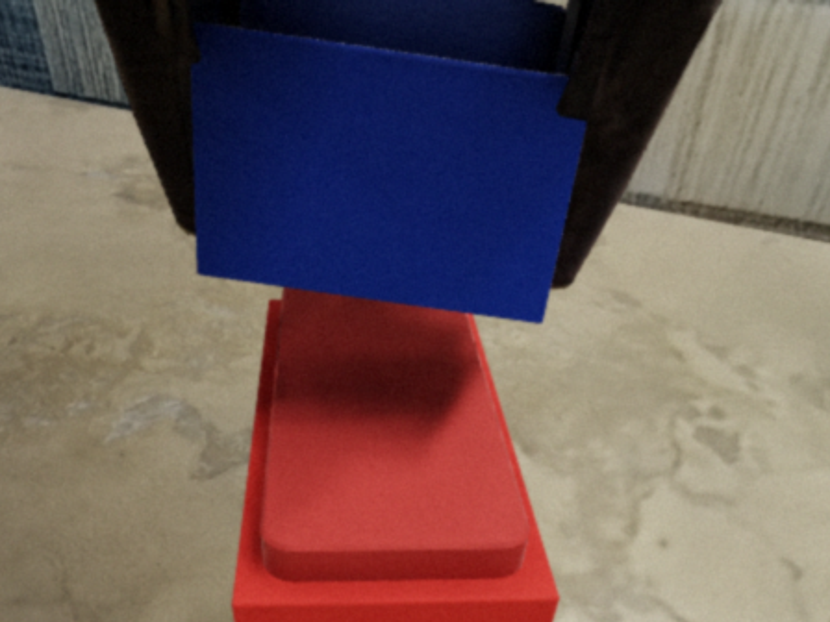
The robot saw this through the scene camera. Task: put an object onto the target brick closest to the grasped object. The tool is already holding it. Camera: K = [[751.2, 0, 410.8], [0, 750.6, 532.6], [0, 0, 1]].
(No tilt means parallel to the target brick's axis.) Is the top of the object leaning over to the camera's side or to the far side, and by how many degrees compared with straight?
To the far side, 10 degrees.
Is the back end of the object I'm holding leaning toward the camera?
No.
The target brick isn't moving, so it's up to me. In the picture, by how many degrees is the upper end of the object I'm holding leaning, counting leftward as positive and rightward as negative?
-4°
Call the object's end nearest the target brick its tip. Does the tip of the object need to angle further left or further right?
Further right
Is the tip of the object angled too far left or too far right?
Too far left
